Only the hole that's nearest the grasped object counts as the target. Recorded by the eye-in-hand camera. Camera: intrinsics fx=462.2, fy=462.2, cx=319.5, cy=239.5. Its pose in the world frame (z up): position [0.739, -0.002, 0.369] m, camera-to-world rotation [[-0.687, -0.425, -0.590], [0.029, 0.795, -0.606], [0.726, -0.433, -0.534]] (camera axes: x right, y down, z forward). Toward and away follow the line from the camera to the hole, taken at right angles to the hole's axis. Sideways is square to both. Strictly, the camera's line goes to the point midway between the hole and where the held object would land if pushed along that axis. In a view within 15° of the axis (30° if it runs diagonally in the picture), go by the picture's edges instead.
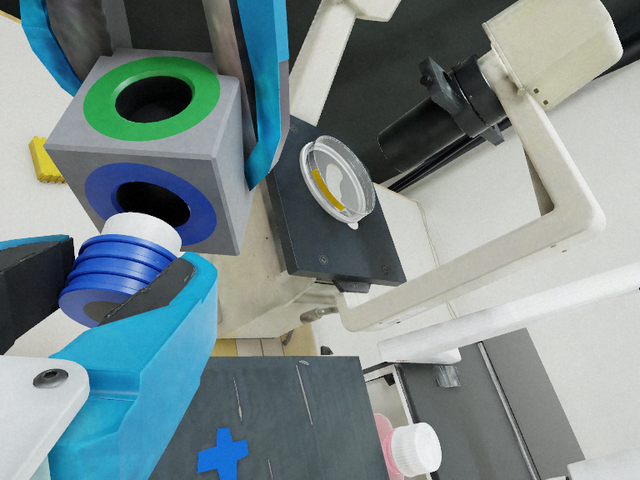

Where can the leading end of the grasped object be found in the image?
(144, 234)
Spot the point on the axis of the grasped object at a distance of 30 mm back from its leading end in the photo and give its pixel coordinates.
(123, 295)
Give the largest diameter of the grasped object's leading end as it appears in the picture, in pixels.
78 px
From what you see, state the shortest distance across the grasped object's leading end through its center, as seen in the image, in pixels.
39 px
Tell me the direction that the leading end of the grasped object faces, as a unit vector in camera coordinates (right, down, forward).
[0.06, -0.81, 0.58]
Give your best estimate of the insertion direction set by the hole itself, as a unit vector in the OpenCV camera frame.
[0.09, -0.81, 0.58]
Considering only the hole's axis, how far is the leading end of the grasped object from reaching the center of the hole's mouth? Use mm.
14 mm
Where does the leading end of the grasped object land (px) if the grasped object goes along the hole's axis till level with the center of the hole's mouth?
(154, 209)
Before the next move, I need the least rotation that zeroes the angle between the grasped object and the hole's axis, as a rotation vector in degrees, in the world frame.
[-1, 0, -1]
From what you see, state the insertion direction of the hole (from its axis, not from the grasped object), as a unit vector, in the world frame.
[-0.06, -0.99, 0.11]
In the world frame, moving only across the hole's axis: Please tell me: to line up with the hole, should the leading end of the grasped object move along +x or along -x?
+x
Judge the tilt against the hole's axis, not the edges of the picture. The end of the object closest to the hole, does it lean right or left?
It leans left.
